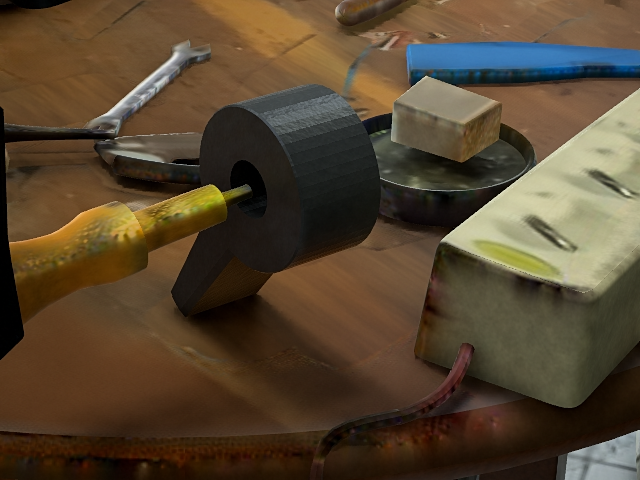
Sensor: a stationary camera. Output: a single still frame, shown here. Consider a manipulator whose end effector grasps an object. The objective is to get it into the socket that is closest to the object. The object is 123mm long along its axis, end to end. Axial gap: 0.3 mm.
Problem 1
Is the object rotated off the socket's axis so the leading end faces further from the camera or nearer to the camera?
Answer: Nearer

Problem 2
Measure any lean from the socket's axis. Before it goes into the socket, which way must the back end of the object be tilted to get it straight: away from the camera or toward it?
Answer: The back end must be tilted 4° toward the camera.

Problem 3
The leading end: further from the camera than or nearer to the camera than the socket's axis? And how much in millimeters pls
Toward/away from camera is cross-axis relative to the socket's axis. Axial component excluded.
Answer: Nearer, 0.5 mm

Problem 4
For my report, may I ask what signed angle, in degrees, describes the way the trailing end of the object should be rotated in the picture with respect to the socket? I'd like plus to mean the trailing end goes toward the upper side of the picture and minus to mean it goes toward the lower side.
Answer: +3°

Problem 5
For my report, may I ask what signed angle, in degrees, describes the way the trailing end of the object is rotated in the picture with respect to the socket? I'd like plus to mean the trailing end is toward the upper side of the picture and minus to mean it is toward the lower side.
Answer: -3°

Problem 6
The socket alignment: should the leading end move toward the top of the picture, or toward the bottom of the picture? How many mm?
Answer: Up, 0.2 mm

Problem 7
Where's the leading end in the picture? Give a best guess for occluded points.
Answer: (248, 191)

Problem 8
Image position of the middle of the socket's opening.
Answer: (248, 190)

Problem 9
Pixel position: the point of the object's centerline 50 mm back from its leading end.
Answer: (96, 248)

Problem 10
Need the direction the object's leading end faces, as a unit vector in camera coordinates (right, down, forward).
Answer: [0.80, -0.32, 0.51]

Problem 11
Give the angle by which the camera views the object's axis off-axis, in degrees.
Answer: 61 degrees

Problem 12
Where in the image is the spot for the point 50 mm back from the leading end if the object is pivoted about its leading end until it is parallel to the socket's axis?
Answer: (97, 236)

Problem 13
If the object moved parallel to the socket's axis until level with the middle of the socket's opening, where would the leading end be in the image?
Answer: (249, 190)
